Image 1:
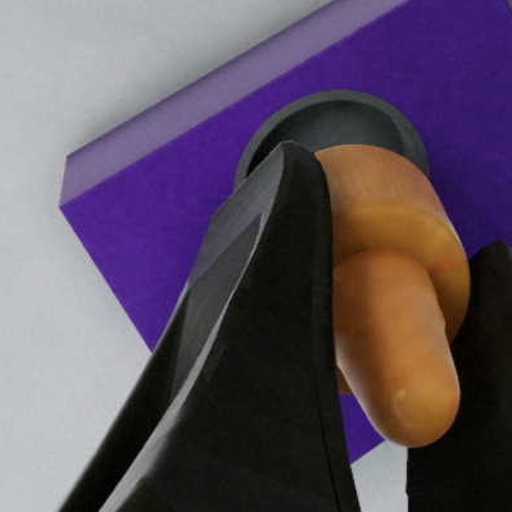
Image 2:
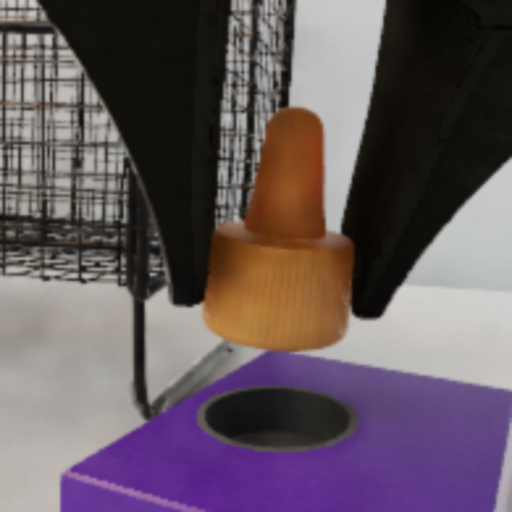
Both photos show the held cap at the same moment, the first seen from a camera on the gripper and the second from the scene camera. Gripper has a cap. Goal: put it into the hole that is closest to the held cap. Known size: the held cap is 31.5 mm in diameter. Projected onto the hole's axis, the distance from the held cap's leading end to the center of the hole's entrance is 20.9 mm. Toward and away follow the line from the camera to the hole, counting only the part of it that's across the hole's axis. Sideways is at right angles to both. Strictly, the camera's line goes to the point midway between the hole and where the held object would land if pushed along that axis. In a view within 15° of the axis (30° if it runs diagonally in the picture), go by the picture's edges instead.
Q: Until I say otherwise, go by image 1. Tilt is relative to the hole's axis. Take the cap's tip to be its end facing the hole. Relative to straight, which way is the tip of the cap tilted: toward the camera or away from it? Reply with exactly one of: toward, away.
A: toward

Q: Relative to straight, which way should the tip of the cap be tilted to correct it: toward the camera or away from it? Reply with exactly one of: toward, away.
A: away

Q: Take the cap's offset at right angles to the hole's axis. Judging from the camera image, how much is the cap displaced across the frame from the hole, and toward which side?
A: 2.2 mm toward the left

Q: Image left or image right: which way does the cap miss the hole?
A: Image left
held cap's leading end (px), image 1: [345, 236]
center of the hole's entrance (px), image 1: [334, 188]
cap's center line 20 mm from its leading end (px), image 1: [374, 303]
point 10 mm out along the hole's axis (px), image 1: [345, 208]
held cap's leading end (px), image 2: [274, 323]
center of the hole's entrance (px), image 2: [277, 414]
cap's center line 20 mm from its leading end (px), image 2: [284, 232]
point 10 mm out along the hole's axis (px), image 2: [279, 370]
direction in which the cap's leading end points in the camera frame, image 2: [-0.11, 0.98, 0.18]
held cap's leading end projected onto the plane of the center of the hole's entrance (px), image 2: [270, 417]
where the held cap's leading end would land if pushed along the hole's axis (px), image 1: [321, 191]
